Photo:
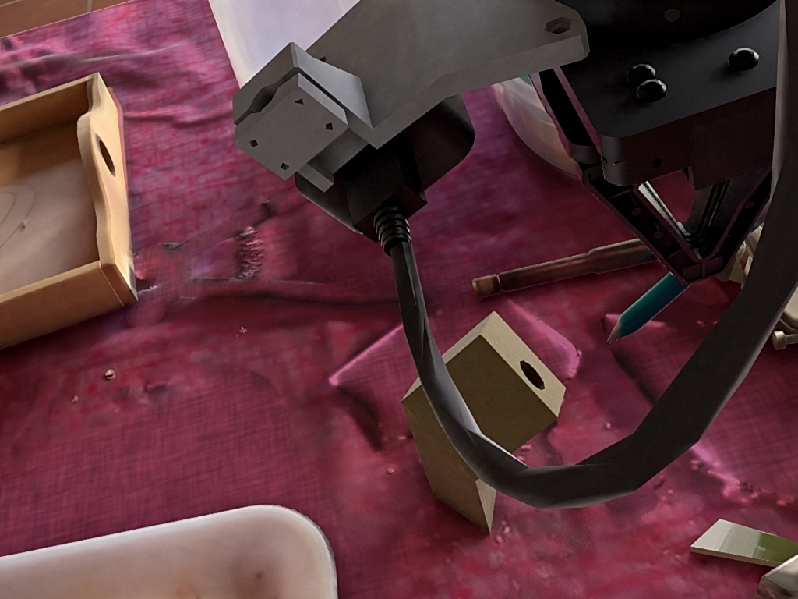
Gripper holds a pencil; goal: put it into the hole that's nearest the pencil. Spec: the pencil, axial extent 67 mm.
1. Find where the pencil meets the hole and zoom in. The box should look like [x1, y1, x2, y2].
[510, 280, 710, 480]
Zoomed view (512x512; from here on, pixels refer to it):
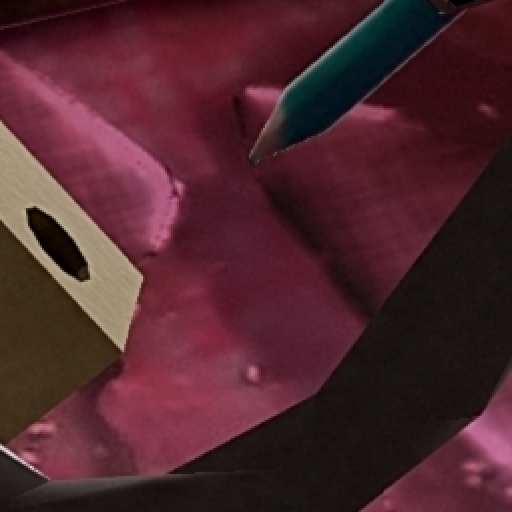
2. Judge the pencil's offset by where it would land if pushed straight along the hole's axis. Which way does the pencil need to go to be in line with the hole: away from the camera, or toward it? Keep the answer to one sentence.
It needs to go away from the camera.
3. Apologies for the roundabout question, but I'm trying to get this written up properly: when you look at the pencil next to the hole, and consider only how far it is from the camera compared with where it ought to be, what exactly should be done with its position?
Move it farther from the camera
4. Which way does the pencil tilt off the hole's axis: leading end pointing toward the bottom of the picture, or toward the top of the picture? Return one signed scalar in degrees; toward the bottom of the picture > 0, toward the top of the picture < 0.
2.4
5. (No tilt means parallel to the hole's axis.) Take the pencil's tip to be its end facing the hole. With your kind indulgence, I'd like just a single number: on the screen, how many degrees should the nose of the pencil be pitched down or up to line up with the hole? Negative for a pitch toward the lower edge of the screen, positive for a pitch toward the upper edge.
+2.4°
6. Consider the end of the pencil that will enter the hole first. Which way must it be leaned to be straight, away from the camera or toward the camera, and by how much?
Toward the camera, 3.3°
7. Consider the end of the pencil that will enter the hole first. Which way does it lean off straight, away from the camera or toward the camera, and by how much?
Away from the camera, 3.3°
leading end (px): (251,159)
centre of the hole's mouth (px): (57,243)
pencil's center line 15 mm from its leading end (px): (340,82)
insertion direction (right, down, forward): [-0.68, 0.62, 0.38]
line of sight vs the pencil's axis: 72.1°
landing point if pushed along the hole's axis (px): (84,291)
